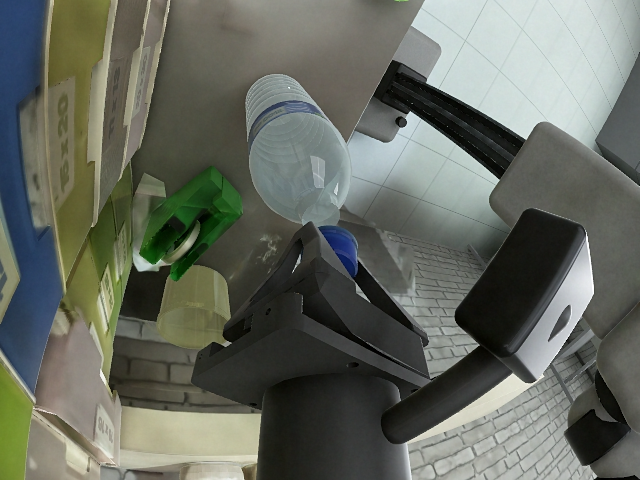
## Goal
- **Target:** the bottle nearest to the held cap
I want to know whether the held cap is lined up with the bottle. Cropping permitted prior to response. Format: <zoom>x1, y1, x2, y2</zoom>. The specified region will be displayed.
<zoom>270, 170, 390, 290</zoom>
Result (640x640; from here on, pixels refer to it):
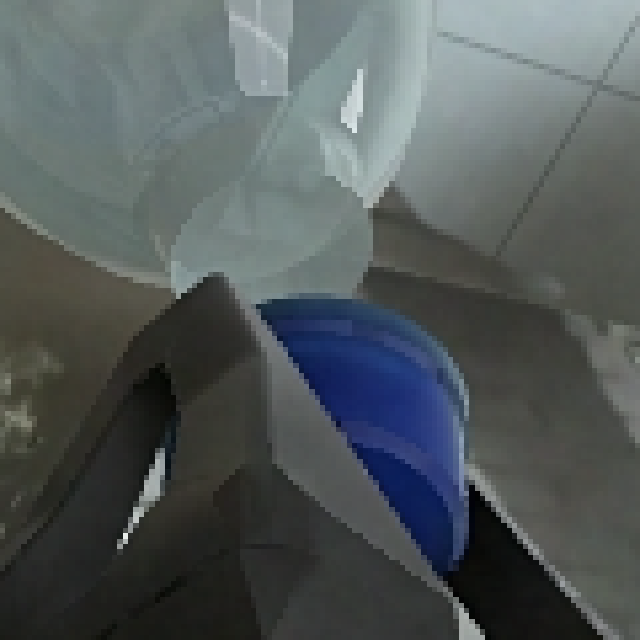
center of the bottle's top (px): (273, 256)
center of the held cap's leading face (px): (315, 415)
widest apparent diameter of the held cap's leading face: 304 px
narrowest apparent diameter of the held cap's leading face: 225 px
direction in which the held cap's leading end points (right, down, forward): [0.04, -0.65, 0.76]
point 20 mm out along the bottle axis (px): (313, 360)
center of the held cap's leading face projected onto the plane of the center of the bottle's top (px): (270, 294)

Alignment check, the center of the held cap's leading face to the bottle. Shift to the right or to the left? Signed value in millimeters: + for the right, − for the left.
2.0

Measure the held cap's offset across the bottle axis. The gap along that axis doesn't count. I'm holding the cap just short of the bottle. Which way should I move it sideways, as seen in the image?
Right.

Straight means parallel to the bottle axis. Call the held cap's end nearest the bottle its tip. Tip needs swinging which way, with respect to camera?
Toward the camera.

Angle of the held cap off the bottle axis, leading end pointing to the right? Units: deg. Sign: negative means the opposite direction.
14

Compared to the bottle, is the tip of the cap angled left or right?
Right.

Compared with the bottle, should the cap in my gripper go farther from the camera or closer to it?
It should go closer to the camera.

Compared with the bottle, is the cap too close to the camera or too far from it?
Too far
